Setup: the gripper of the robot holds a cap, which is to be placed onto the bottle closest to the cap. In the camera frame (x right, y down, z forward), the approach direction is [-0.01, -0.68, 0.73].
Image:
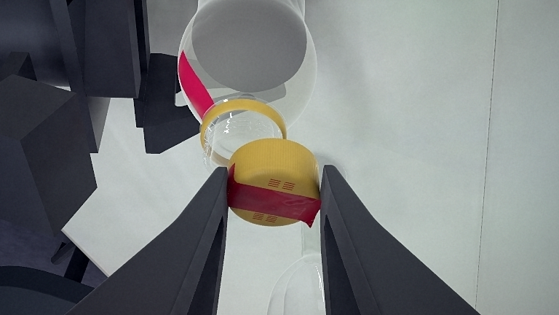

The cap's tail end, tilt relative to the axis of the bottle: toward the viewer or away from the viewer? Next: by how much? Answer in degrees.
Away, 4 degrees

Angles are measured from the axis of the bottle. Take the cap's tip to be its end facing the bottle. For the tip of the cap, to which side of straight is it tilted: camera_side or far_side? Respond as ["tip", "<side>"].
["tip", "camera_side"]

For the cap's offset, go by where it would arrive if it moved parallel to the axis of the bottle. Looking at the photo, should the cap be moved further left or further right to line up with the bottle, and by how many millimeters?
Further left, 10.4 mm

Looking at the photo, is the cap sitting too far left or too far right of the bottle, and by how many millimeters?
Too far right, 10.4 mm

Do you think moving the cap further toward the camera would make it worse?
Yes

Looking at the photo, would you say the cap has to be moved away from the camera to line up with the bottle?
Yes

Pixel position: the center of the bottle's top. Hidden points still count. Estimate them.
(242, 164)

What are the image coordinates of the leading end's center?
(273, 170)

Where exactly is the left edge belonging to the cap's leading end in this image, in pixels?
(227, 168)

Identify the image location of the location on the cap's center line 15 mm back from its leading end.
(272, 207)

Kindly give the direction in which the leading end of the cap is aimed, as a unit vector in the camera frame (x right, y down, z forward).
[0.00, -0.73, 0.69]

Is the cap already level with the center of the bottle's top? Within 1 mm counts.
No

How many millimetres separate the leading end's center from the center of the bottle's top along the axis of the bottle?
4.7 mm

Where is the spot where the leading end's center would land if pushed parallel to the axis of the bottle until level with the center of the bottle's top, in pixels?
(273, 160)
